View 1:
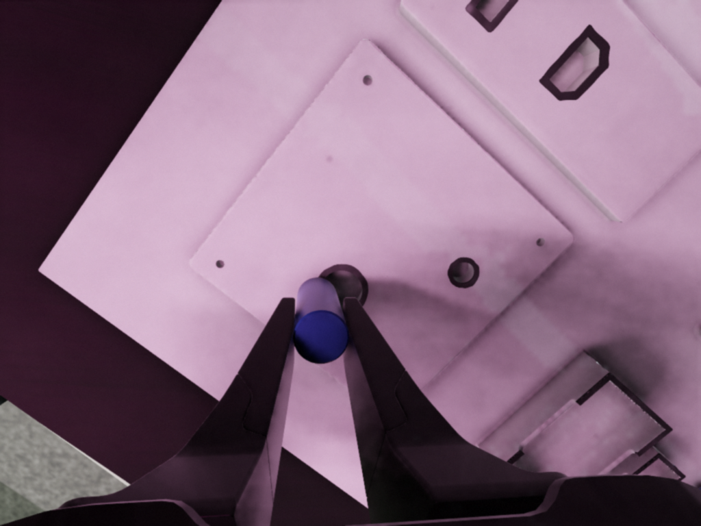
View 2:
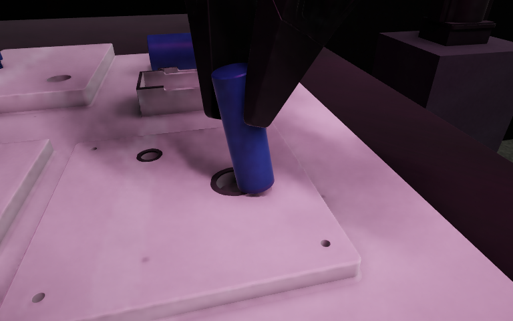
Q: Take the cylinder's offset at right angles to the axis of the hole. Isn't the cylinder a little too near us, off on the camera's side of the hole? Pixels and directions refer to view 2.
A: Yes

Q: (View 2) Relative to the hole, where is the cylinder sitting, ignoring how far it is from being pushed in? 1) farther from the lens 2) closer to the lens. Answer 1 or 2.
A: 2

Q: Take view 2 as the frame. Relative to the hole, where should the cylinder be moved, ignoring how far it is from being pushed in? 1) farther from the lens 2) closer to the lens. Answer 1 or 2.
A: 1

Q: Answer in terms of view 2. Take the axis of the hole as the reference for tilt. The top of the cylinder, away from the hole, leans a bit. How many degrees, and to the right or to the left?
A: 9° to the left

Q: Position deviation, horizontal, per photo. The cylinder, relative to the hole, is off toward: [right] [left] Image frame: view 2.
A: Right
